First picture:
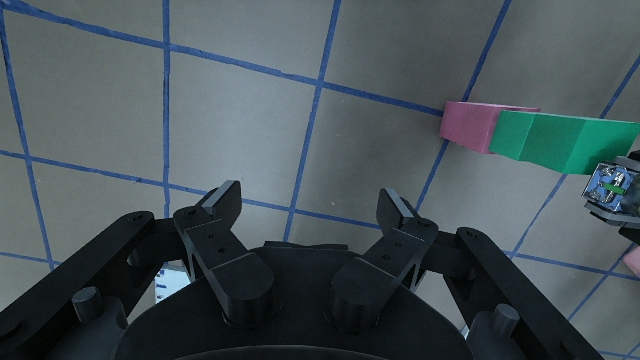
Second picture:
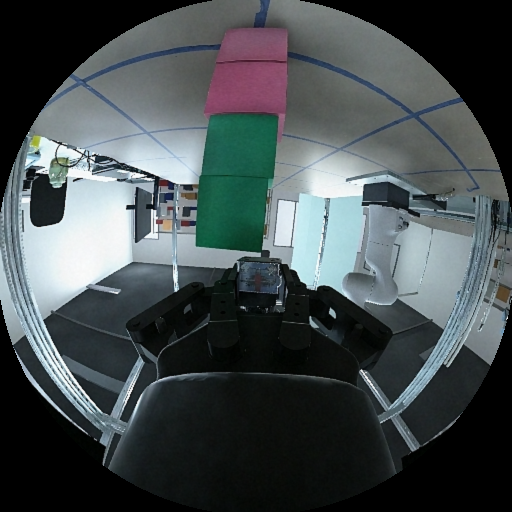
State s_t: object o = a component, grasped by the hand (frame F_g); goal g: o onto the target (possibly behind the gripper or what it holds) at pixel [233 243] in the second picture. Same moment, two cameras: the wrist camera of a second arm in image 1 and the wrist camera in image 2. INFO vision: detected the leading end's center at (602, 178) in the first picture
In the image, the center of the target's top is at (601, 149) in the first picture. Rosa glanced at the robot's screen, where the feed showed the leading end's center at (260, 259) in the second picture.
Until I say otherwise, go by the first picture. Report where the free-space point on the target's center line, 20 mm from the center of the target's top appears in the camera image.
(630, 155)
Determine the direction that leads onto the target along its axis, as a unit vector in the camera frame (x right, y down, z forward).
[-0.01, -0.36, 0.93]
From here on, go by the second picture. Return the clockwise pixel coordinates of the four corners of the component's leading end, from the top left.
(235, 260), (243, 256), (282, 258), (281, 262)
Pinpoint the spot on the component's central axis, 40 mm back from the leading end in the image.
(258, 304)
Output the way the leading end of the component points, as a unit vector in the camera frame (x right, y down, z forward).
[0.04, -0.99, -0.12]
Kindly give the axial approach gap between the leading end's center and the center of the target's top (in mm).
11 mm
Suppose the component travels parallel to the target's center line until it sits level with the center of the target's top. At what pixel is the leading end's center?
(261, 246)
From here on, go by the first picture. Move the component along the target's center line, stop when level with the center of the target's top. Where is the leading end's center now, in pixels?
(589, 174)
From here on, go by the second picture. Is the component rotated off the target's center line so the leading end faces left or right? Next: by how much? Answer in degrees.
left, 3°
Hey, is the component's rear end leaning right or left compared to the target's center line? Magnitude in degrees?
right, 3°
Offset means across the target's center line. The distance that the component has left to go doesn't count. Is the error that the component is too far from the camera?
No
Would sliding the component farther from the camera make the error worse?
No
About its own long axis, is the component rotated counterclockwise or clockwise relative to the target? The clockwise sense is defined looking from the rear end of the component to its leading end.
counterclockwise
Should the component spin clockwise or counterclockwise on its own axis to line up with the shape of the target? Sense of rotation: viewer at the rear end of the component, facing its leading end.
clockwise
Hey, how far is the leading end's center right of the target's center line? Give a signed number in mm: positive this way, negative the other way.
+23
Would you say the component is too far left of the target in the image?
No
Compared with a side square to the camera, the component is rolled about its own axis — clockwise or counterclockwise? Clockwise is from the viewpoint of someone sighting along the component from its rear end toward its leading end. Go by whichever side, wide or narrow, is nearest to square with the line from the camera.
counterclockwise
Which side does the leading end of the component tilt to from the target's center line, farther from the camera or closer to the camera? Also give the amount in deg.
farther, 7°
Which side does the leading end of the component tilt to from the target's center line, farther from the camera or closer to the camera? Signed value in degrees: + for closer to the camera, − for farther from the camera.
-7
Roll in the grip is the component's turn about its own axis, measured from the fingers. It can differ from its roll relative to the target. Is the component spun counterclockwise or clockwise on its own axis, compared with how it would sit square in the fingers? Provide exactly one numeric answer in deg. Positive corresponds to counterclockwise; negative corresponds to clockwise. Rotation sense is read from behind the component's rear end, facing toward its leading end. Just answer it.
+7
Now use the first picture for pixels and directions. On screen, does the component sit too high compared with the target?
No
